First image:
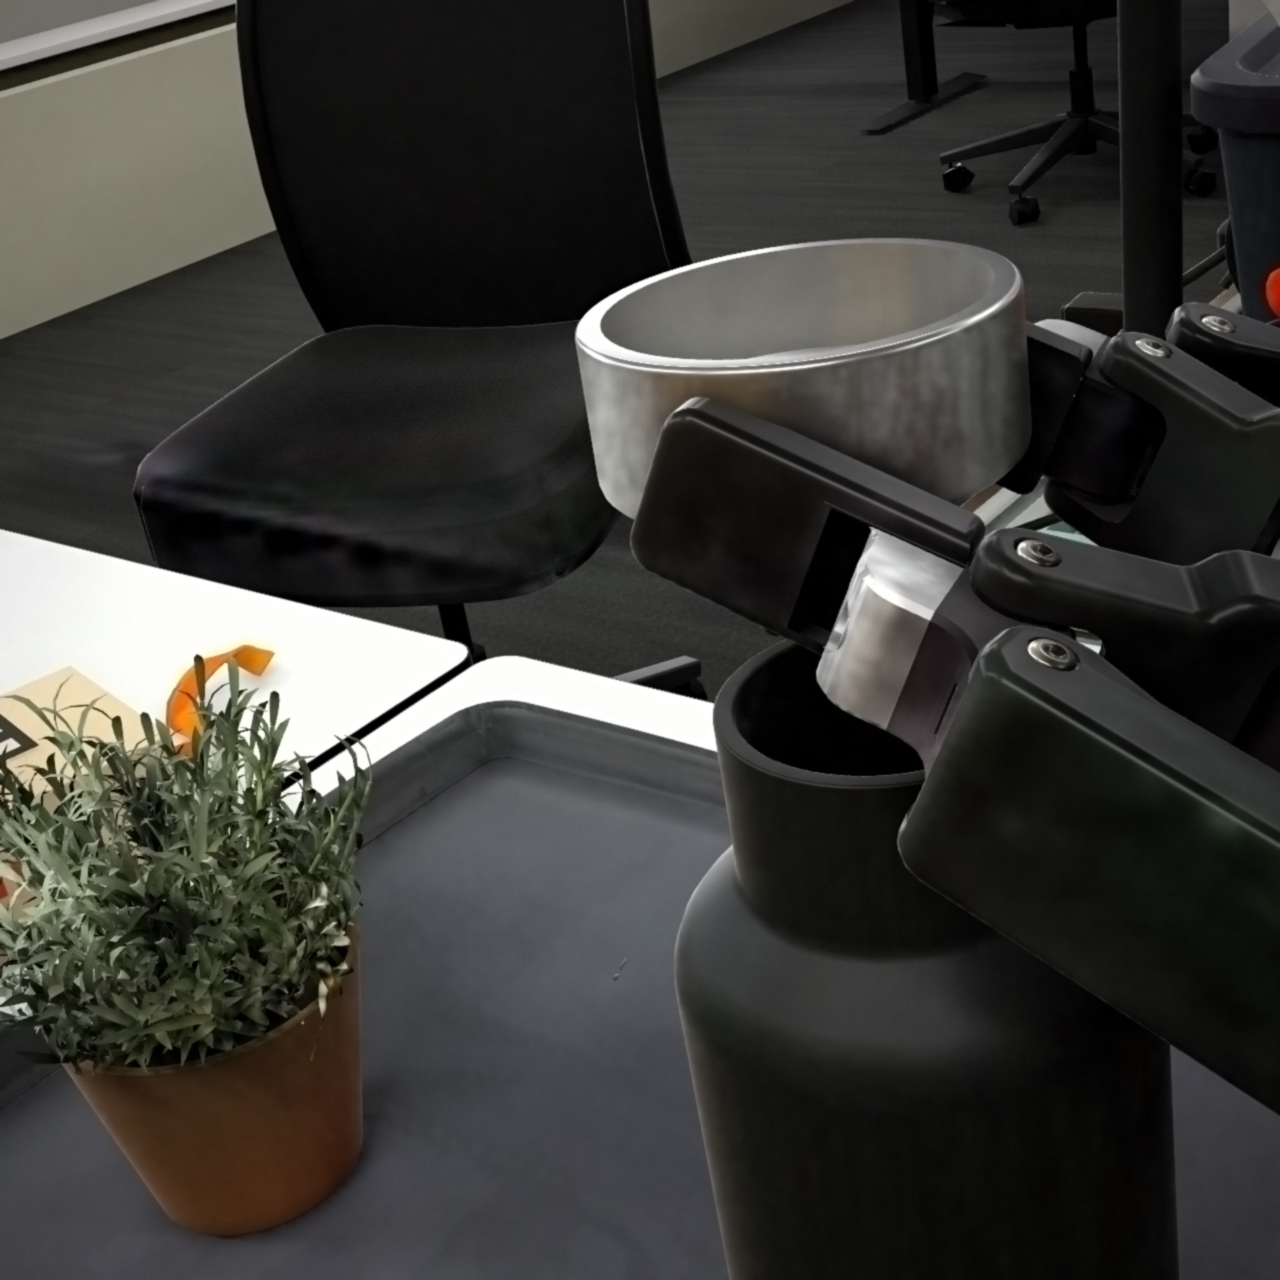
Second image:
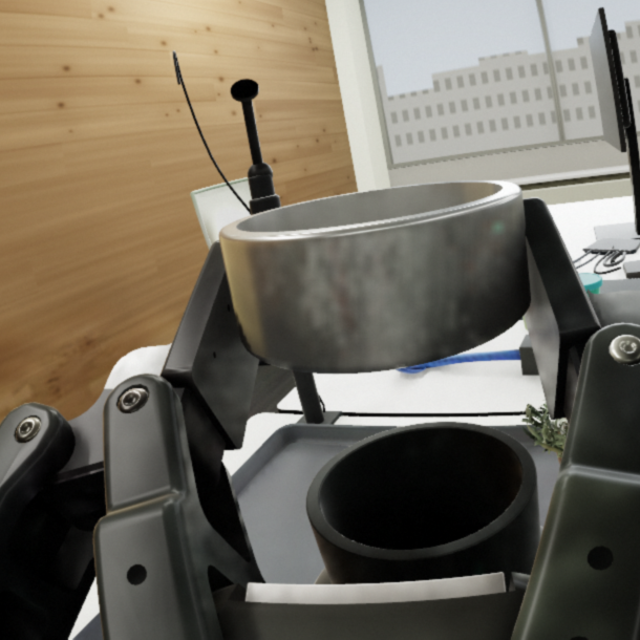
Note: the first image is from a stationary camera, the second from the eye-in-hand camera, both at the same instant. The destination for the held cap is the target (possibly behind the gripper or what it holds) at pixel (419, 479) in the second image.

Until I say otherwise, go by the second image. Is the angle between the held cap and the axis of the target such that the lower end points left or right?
Left
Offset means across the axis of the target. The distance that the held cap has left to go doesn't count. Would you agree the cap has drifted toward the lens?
No
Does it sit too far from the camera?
Yes.
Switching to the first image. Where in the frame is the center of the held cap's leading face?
(813, 459)
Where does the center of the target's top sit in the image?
(885, 693)
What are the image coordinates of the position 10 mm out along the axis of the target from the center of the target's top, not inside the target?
(878, 629)
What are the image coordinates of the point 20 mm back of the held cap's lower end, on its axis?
(796, 311)
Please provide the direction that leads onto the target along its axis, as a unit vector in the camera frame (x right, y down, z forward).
[0.16, 0.88, 0.45]
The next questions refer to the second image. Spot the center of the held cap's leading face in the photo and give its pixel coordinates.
(385, 314)
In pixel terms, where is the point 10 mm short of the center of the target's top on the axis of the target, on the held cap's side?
(411, 440)
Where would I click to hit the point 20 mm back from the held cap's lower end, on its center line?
(370, 213)
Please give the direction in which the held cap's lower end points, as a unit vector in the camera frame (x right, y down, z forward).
[0.14, 0.97, 0.18]
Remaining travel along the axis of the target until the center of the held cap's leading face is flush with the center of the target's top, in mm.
35.4 mm
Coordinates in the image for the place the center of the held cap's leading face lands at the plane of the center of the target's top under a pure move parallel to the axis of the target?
(414, 464)
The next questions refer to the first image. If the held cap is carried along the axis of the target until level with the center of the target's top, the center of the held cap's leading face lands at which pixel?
(842, 694)
